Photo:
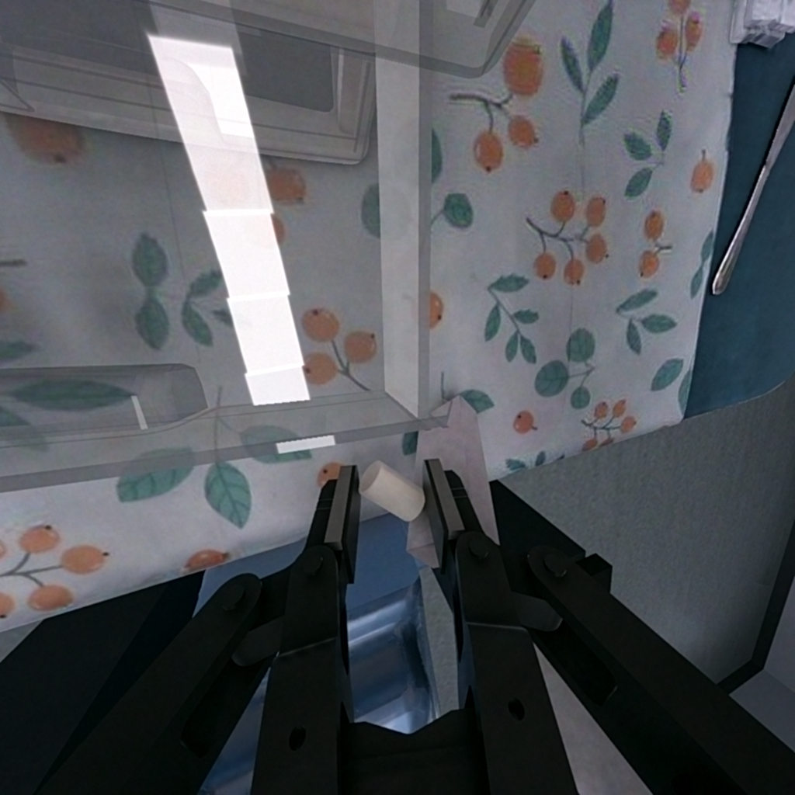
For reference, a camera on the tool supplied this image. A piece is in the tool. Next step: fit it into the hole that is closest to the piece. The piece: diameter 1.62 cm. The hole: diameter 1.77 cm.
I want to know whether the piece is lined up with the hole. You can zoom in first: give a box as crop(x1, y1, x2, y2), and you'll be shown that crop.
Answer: crop(330, 440, 470, 580)
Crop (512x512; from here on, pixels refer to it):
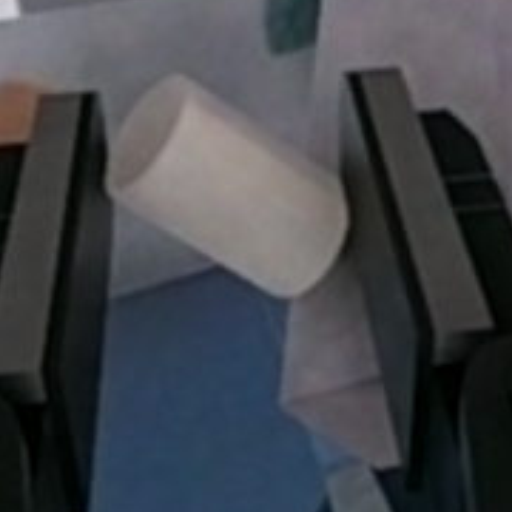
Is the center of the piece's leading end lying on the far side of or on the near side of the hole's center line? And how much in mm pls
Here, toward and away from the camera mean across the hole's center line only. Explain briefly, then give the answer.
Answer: Leading end at (307, 235), hole at (377, 232)
Gap along the axis ≈ 9.5 mm
Pushed straight in, it lands at (355, 270)
Its miss has a component of 0.6 px to the near side
Scale that way ≈ 5.16 px/mm
Offset = 0.6 / 5.16 = 0.1 mm
So: near side, 0.1 mm
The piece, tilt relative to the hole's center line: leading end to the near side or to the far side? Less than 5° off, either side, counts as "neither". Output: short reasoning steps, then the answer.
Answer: Leading end at (307, 235)
20 mm back along its center line: (188, 160)
If it were straight, that would be at (197, 154)
The difference has a component of 4.9 px to the far side
At about 4.08 px/mm, that's 4.9 / 4.08 = 1.2 mm
Its back end leans asin(1.2 / 20) = 3° that way, so its leading end points to the near side
So: neither
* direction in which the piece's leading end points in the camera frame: [0.75, 0.59, 0.30]
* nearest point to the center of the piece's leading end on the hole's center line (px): (331, 196)
